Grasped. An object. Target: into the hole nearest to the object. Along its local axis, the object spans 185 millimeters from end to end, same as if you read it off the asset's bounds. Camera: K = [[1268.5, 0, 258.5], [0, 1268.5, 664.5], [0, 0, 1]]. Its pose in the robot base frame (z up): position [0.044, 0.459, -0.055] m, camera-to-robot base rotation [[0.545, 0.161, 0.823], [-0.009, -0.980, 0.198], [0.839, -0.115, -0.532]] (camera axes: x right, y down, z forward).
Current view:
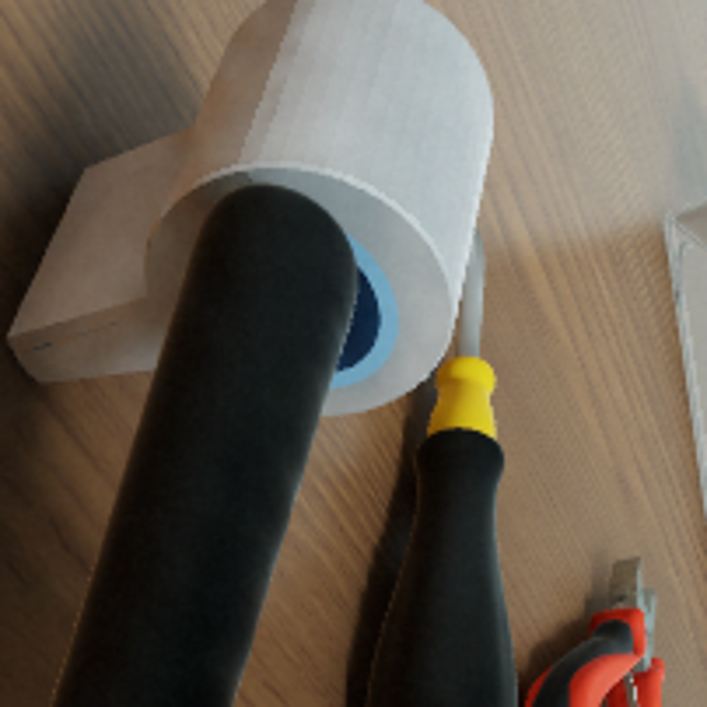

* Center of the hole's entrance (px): (296, 303)
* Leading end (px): (286, 241)
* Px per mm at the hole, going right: 8.9
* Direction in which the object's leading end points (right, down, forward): [0.22, -0.84, 0.50]

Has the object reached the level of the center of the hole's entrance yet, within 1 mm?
Yes
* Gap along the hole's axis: 1 mm
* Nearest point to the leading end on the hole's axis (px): (295, 307)
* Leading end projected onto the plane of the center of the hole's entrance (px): (287, 238)

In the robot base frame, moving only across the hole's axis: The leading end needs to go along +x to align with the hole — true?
Yes

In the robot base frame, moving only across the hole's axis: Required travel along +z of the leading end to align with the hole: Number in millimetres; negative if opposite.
-3

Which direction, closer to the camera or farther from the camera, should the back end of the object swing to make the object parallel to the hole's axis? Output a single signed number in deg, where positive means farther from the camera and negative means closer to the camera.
-1

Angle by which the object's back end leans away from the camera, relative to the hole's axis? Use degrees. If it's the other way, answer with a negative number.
1

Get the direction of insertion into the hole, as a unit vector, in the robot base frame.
[0.42, 0.91, 0.00]

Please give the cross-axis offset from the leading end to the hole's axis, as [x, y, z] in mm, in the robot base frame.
[7.4, -3.4, -3.5]

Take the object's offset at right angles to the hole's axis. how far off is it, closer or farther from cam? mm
closer, 8 mm

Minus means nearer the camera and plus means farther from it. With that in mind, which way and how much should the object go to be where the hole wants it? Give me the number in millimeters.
+8 mm
